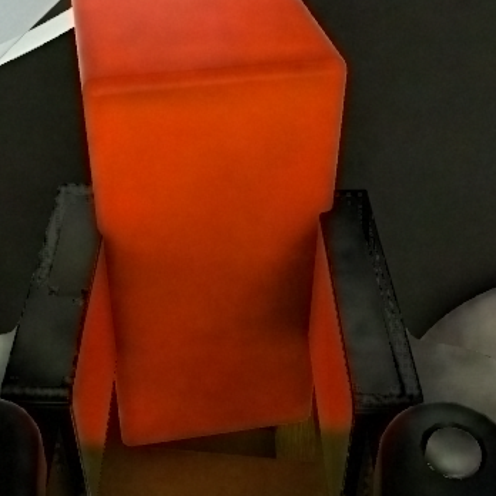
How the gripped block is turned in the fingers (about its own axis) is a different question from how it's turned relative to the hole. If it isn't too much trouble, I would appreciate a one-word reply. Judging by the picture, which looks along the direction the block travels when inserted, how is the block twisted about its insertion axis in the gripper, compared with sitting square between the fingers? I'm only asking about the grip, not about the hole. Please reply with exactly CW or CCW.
CCW
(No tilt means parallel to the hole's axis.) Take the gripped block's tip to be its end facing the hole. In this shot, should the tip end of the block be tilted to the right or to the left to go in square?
It should be tilted to the left.
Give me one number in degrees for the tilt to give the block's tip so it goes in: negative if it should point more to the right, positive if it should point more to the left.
+8°
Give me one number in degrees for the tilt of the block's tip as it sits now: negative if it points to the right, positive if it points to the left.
-8°
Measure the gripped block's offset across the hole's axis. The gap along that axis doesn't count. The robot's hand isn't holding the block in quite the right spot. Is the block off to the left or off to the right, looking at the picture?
It's off to the left.
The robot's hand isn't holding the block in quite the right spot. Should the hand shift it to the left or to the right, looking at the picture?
It should shift it to the right.
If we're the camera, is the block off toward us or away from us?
toward us
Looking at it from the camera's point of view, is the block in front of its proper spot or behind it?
front
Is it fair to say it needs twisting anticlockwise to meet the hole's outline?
No
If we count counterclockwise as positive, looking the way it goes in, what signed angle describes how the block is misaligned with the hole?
11°
